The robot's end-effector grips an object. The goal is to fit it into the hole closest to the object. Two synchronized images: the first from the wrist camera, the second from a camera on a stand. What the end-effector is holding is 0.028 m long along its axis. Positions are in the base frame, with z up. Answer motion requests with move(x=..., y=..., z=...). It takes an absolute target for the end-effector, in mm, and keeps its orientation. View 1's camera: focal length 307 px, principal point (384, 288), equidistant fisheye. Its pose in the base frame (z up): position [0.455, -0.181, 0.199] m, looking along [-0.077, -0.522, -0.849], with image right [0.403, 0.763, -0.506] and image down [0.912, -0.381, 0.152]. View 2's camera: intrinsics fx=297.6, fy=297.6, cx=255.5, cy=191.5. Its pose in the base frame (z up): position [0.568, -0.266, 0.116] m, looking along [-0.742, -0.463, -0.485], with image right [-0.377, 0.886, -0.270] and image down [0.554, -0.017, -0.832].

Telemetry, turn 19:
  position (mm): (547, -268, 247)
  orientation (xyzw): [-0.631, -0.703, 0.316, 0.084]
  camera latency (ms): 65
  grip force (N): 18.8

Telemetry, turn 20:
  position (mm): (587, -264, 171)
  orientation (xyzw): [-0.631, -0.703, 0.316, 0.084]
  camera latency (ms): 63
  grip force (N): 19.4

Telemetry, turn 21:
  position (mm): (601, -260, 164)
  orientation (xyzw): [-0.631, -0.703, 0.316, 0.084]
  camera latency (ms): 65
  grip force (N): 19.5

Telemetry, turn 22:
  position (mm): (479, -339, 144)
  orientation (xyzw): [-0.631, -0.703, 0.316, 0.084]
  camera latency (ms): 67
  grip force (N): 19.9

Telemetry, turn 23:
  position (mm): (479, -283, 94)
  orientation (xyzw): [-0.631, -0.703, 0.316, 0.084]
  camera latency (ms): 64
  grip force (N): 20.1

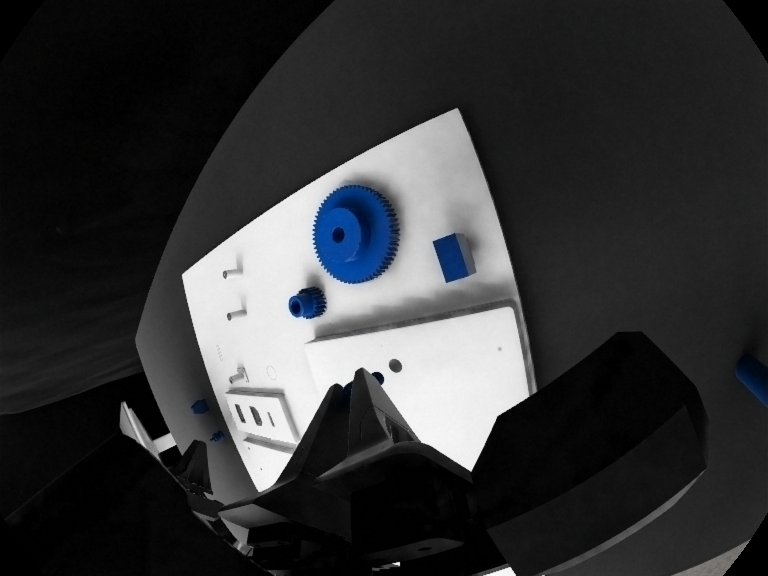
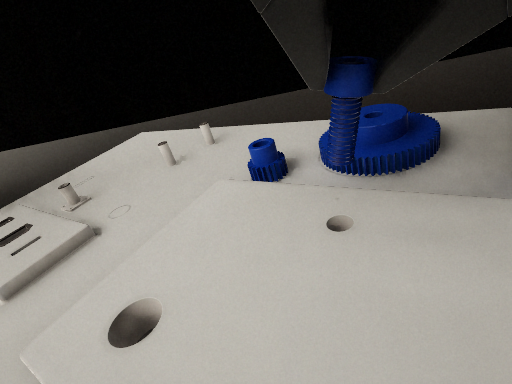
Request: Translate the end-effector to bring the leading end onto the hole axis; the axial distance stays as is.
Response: move(x=480, y=-286, z=94)
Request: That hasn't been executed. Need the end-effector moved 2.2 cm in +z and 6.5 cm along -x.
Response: move(x=414, y=-283, z=116)
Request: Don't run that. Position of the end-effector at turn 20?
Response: (587, -264, 171)
